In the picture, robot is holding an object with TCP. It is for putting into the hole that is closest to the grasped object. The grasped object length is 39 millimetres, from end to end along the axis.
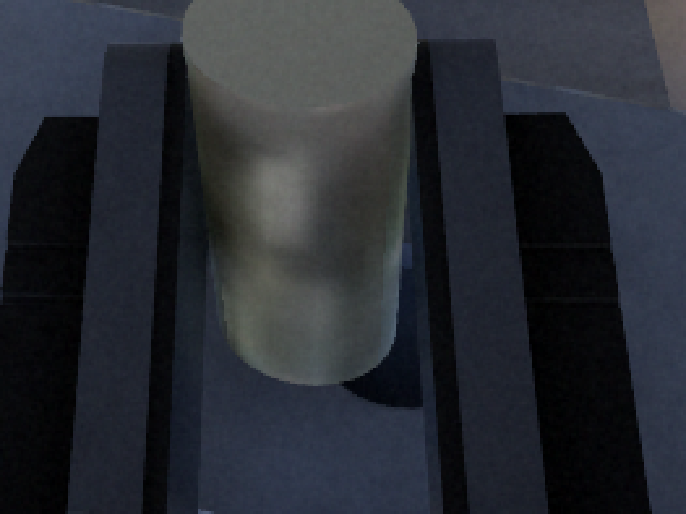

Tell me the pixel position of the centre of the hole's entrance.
(400, 323)

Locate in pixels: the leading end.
(306, 320)

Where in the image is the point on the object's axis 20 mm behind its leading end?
(303, 185)

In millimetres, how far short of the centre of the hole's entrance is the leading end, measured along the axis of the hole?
Can't tell exactly when looking along the axis: about 20 to 42 mm. A look from the side would settle it.

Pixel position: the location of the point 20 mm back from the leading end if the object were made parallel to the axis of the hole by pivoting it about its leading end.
(304, 300)

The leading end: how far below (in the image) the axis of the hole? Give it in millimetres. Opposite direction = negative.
2

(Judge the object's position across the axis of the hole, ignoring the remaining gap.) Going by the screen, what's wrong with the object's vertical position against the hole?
It's low

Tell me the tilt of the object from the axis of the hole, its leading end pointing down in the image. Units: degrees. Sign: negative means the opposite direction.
28

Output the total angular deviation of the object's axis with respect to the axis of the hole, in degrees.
28
